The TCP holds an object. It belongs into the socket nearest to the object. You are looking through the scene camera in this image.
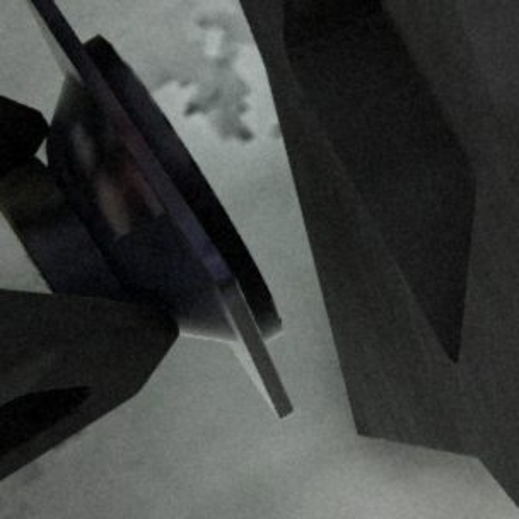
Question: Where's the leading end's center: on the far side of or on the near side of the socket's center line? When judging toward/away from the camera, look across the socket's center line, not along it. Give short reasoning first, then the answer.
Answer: Leading end at (197, 179), socket at (373, 110)
Gap along the axis ≈ 19.5 mm
Pushed straight in, it lands at (328, 126)
Its miss has a component of 47.3 px to the far side
Scale that way ≈ 1.76 px/mm
Offset = 47.3 / 1.76 = 26.9 mm
Answer: Far side
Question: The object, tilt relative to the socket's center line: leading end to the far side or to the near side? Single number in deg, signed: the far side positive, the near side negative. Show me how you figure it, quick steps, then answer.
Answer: If it were straight, the object would be seen about 79° from end-on
It's seen about 86° from end-on
Its rear end leans 86 - 79 = 7° to the far side, so its leading end points to the near side
Answer: -7
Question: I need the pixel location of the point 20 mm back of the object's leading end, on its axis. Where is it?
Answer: (70, 258)
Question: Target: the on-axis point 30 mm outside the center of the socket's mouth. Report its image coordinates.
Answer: (158, 197)
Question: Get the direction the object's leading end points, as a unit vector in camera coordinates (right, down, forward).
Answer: [0.85, -0.53, 0.08]
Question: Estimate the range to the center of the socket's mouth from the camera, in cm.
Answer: 43.7 cm
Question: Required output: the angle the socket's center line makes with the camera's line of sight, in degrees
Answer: 76 degrees
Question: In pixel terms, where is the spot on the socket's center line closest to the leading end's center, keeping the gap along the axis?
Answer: (234, 166)
